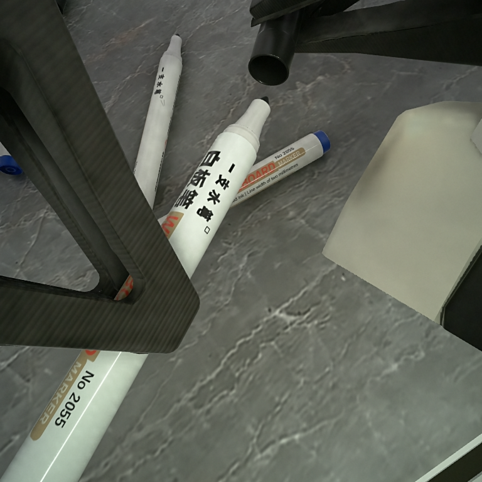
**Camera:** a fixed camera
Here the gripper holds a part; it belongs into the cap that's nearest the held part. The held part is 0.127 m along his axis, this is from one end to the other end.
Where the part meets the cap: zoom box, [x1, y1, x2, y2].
[180, 40, 340, 200]
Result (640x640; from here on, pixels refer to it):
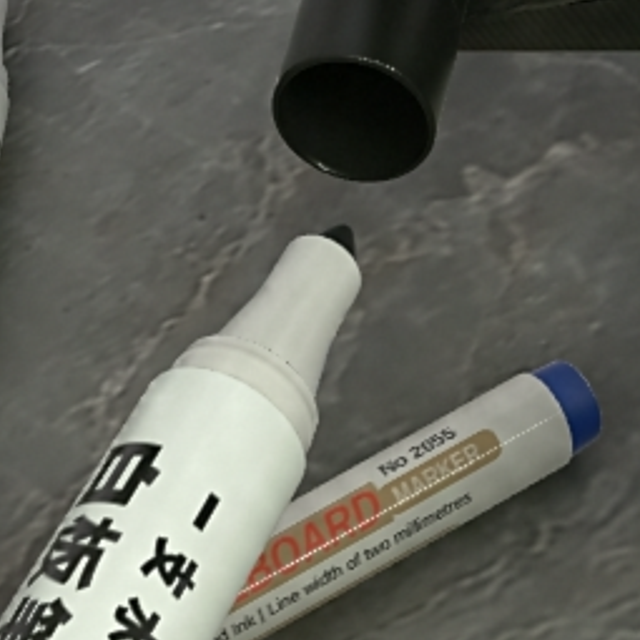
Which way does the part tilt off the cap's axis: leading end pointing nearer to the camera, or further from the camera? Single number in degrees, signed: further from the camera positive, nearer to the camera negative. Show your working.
If it were straight, the part would be seen about 53° from end-on
It's seen about 46° from end-on
Its tail end leans 53 - 46 = 7° nearer to the camera, so its leading end points further from the camera
Answer: 7
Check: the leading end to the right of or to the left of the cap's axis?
right
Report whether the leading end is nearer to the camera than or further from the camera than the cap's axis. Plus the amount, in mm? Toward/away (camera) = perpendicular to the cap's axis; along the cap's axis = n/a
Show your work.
Leading end at (346, 229), cap at (352, 123)
Gap along the axis ≈ 8.3 mm
Pushed straight in, it lands at (368, 148)
Its miss has a component of 19.6 px further from the camera
Scale that way ≈ 8.52 px/mm
Offset = 19.6 / 8.52 = 2.3 mm
Answer: 2.3 mm further
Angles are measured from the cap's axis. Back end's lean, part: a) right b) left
b
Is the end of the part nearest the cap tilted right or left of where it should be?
right
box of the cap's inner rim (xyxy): [282, 64, 424, 176]
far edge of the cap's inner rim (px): (339, 172)
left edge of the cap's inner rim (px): (281, 102)
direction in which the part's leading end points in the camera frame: [0.42, -0.82, 0.38]
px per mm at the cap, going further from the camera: 8.7
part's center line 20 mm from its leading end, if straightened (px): (290, 436)
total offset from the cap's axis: 3.0 mm
